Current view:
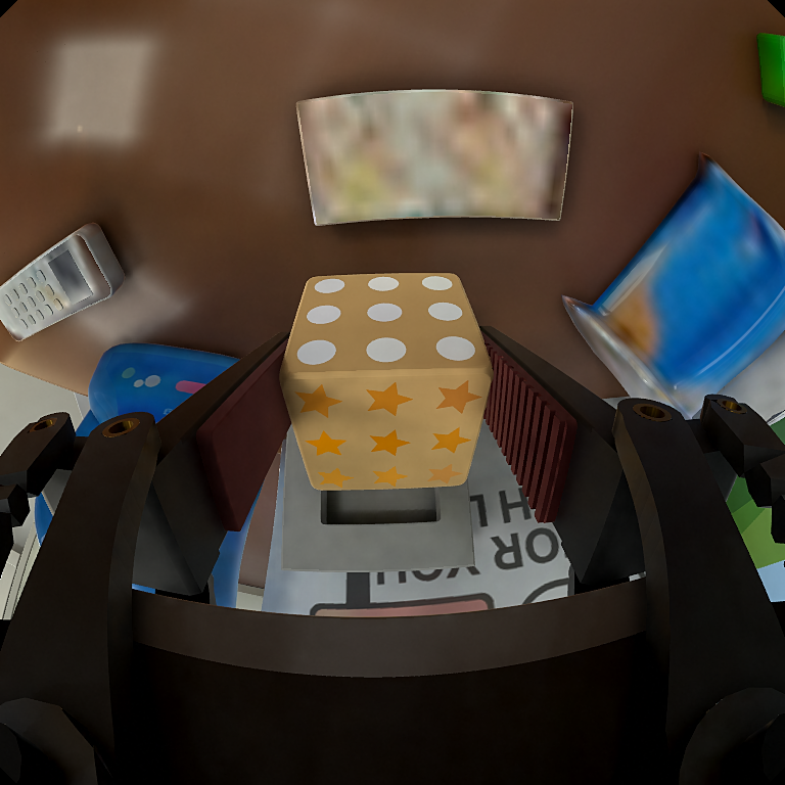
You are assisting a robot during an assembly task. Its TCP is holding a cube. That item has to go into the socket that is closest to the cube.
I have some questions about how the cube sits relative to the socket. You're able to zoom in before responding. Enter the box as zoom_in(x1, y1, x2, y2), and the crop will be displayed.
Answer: zoom_in(240, 270, 590, 620)
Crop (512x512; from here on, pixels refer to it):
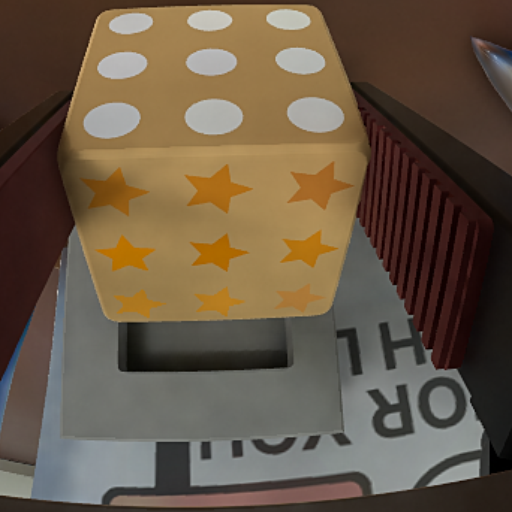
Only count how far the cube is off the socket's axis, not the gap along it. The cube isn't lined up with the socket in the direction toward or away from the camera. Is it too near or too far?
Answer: Too far
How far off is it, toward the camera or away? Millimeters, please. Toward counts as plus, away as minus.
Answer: -5 mm
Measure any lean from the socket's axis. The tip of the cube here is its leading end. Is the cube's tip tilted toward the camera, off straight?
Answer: Yes.
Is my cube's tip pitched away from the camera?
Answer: No.
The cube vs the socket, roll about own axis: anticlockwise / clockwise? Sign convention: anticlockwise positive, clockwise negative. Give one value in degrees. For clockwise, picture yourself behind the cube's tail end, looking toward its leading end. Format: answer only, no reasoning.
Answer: 0
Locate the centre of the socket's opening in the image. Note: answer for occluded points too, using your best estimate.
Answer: (203,286)
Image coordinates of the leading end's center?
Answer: (214,235)
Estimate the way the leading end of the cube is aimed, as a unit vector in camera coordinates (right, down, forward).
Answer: [0.00, 0.71, 0.70]
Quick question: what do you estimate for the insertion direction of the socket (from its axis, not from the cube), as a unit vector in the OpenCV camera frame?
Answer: [0.00, 0.45, 0.89]
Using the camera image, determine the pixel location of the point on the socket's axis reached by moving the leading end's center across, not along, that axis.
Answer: (198,253)
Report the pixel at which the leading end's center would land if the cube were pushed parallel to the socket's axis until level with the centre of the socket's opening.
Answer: (216,272)
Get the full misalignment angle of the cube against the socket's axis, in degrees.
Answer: 19°
